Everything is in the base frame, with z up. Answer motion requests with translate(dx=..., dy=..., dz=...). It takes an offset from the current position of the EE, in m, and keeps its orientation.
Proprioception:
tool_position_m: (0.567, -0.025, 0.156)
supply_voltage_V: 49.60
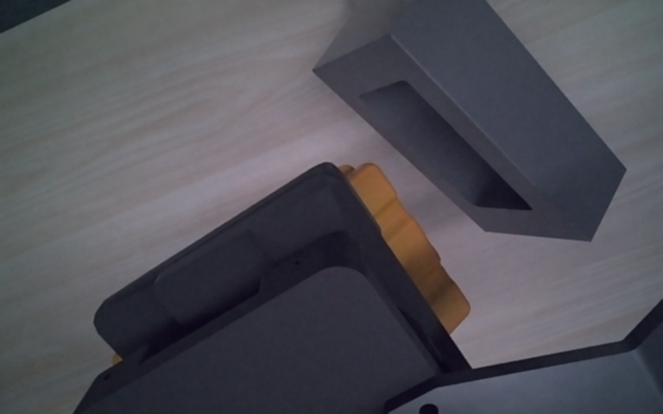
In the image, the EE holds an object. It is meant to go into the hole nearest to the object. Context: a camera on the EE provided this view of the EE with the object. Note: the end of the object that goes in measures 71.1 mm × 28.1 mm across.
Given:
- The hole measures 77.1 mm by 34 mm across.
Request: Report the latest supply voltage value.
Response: 49.60 V
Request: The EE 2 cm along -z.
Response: translate(dx=0.000, dy=0.000, dz=-0.020)
